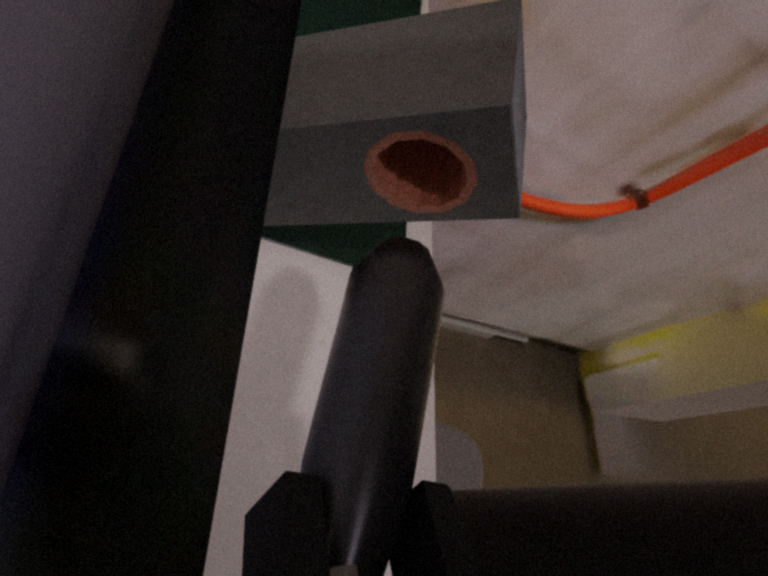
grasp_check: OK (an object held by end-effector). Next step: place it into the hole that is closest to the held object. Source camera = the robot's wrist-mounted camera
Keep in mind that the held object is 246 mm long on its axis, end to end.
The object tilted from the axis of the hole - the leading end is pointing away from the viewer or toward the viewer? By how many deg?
2 deg toward
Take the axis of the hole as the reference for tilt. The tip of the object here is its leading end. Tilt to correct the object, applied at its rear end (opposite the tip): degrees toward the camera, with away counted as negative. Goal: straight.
2°
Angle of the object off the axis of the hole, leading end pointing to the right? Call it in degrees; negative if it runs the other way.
0
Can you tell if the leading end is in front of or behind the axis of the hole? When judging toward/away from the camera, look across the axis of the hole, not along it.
Behind
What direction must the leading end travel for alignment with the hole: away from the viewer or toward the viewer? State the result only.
Toward
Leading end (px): (403, 252)
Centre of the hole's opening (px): (419, 176)
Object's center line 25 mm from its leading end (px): (384, 343)
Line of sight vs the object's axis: 57 deg
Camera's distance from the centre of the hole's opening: 12.9 cm
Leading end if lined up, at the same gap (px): (406, 236)
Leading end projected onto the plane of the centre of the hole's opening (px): (416, 194)
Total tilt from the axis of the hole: 2 deg
